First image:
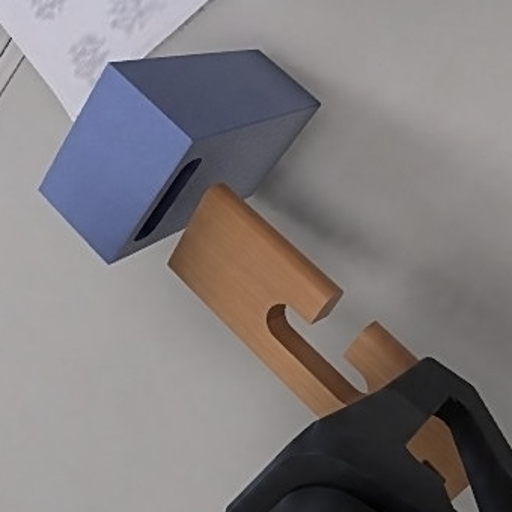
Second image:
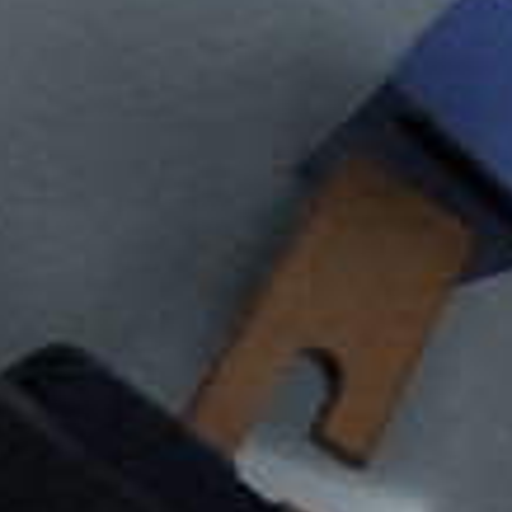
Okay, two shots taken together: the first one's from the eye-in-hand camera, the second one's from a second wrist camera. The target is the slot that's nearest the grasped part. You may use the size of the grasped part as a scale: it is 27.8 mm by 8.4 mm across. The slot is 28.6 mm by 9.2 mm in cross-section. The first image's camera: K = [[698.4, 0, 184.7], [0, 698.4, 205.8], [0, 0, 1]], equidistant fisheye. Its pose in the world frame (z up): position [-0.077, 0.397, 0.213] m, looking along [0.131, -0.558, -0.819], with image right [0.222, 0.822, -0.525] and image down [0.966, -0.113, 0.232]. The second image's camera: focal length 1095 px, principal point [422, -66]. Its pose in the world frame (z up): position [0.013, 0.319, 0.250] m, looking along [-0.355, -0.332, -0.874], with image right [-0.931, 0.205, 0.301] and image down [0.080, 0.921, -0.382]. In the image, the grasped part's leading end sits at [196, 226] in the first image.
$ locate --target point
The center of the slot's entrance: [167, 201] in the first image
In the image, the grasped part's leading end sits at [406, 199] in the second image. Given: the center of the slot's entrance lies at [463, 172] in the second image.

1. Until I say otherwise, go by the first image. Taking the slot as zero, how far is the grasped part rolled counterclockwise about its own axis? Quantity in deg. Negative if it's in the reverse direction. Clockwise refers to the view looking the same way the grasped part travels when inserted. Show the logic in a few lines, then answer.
Across its leading end, its midline runs from [174, 266] to [219, 183]
Matched to the slot, that would run from [174, 266] to [219, 183]
So it's rolled about 0°
So: 0

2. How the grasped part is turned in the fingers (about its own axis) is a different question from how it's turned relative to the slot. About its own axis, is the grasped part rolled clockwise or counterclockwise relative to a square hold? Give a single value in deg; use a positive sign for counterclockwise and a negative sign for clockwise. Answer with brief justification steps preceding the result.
Across its leading end, its midline runs from [174, 266] to [219, 183]
Square in the fingers, that would run from [173, 266] to [220, 183]
So it's rolled about 1° counterclockwise
So: 1

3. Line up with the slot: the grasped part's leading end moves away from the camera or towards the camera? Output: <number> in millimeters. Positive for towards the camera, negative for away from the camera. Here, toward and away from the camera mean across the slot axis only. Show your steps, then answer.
The first image: leading end at [196, 226], slot at [167, 201]
The second image: leading end at [406, 199], slot at [463, 172]
Let g be the gap along the axis, d the offset away from the first image's camera, and s the offset downward in the first image
s ≈ -0.6 mm
In the first image it looks 9.9 mm out along the axis: 0.96 g + 0.27 d = 9.9
In the second image it looks -5.0 mm across the axis (right is positive): -0.66 d - 0.75 s = -5.0
Solving: g = 8.0 mm, d = 8.3 mm
So: 8.3

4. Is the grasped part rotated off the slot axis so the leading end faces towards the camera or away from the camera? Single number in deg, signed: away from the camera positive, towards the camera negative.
13

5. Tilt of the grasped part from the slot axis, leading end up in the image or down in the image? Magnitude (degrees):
1 degree down
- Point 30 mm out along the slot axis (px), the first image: [253, 285]
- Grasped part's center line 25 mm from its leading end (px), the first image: [263, 290]
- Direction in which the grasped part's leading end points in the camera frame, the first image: [-0.64, -0.61, 0.46]
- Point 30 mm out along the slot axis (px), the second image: [355, 315]
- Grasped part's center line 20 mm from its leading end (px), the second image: [352, 298]
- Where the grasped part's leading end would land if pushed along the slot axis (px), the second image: [433, 165]
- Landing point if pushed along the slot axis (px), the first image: [175, 205]
